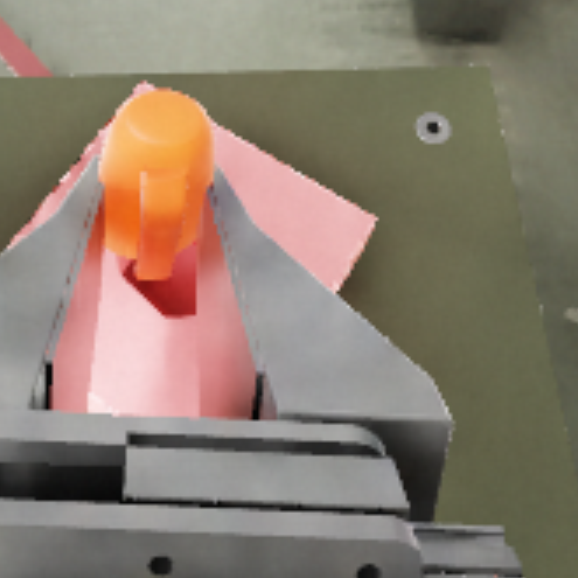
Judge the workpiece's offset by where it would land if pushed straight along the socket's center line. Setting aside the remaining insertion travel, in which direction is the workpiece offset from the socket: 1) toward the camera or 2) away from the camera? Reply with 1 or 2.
2
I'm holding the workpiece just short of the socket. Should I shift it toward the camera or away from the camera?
I should shift it toward the camera.
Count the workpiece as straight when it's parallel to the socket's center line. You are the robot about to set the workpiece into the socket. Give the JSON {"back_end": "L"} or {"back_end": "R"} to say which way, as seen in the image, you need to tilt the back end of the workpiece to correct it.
{"back_end": "L"}
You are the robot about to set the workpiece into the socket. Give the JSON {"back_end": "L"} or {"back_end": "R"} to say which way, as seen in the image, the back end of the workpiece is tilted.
{"back_end": "R"}
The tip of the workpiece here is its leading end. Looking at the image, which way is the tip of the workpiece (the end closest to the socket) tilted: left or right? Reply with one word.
left
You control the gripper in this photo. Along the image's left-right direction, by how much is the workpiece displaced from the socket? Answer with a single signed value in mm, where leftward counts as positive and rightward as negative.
+5.3 mm
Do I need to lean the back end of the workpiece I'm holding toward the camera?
No.
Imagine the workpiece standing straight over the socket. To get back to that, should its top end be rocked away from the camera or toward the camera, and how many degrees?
Away from the camera, 2 degrees.
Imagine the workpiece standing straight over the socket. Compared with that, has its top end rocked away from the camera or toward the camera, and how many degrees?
Toward the camera, 2 degrees.
